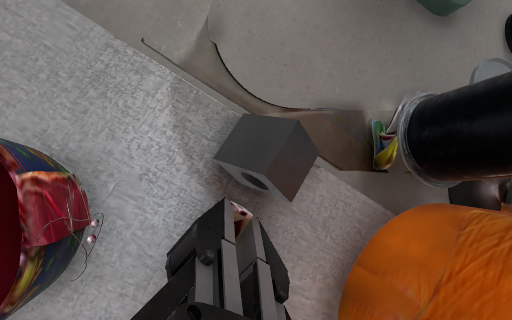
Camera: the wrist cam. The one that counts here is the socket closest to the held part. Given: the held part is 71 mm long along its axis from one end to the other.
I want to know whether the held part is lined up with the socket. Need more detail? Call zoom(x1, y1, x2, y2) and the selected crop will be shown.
zoom(200, 140, 300, 240)
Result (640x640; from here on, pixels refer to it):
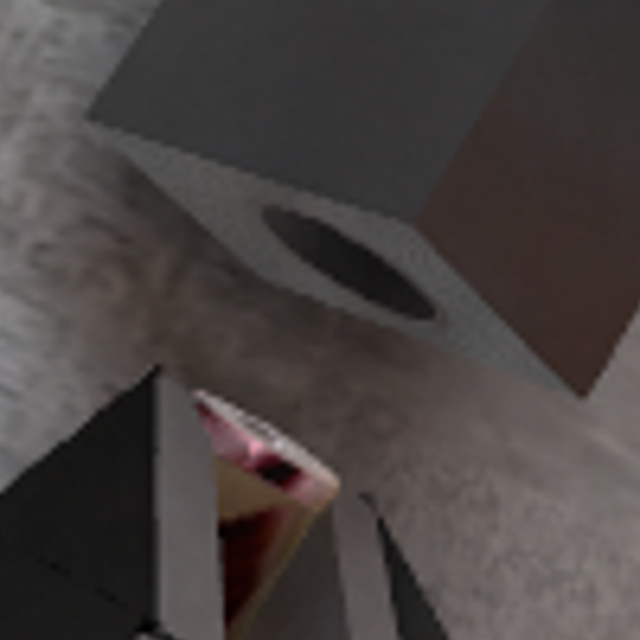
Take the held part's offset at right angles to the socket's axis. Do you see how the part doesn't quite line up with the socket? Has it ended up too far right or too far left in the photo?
It's ended up too far right.
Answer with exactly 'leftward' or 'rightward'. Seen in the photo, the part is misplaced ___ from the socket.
rightward
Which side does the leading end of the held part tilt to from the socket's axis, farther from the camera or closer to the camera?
Closer
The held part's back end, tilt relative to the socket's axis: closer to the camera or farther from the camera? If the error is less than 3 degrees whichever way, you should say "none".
Farther
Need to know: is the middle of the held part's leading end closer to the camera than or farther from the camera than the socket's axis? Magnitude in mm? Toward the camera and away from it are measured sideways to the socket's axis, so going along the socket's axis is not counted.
Unclear from this view: probably between 0.0 mm and 13.0 mm farther. A closer look or another angle would help.
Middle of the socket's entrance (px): x=346, y=263
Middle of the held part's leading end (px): x=264, y=431
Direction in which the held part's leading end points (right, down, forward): [0.53, -0.85, 0.08]
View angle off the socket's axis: 78 degrees
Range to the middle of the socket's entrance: 18.1 cm
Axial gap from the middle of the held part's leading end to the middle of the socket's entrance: 17.4 mm
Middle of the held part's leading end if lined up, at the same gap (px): x=250, y=417
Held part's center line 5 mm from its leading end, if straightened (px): x=236, y=476
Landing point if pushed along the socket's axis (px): x=357, y=279
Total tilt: 11 degrees
